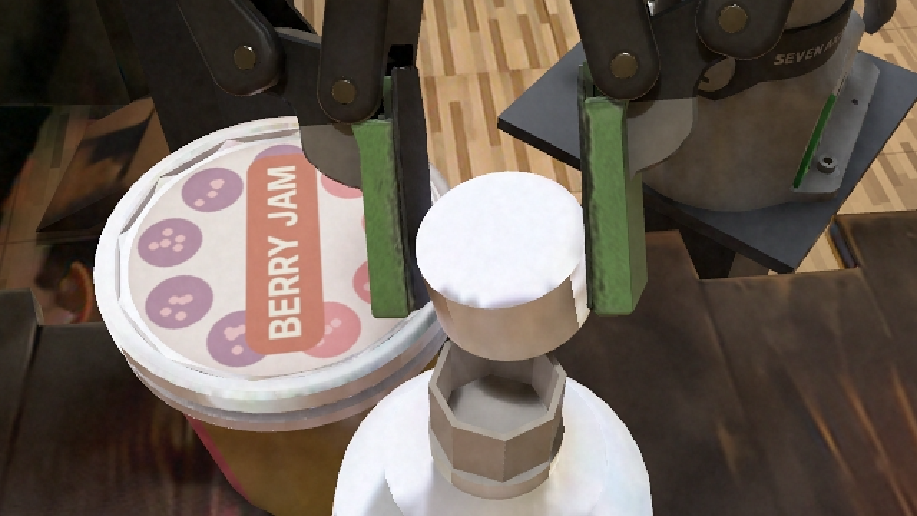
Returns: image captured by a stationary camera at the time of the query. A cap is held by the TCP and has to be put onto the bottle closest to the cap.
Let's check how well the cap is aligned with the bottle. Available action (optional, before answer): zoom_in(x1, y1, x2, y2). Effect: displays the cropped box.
zoom_in(260, 110, 660, 510)
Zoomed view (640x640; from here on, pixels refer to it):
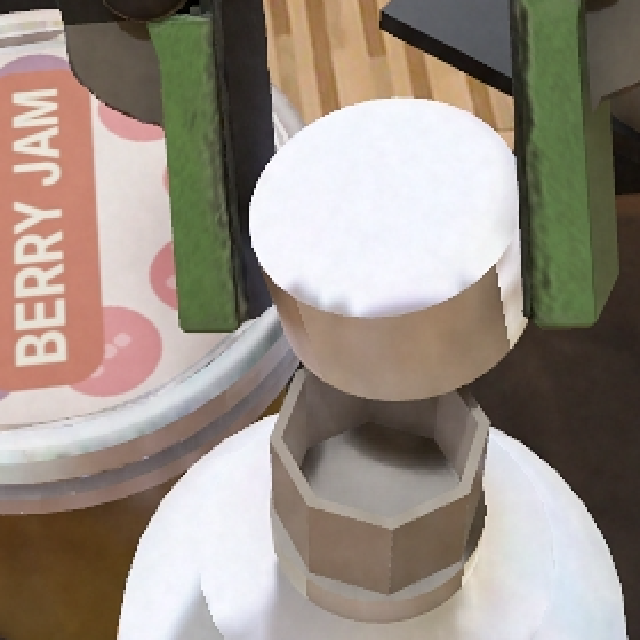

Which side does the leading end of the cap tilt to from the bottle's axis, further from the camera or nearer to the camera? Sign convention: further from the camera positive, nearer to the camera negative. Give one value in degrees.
3

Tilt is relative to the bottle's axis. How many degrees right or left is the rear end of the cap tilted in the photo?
10° left.

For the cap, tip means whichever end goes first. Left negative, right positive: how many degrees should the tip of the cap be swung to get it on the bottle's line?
-10°

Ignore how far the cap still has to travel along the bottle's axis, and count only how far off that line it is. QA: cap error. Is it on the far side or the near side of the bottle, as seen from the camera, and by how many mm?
Far side, 17.1 mm

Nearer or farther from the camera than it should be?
farther

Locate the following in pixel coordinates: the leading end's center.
(406, 290)

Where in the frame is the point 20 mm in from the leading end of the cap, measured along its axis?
(382, 193)

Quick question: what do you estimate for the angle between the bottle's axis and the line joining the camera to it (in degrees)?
33°

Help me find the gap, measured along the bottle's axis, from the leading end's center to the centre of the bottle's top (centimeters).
0.65 cm

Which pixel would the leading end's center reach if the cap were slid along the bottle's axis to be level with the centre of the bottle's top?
(404, 320)

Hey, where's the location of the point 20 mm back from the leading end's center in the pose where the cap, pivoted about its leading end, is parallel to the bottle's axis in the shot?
(411, 187)
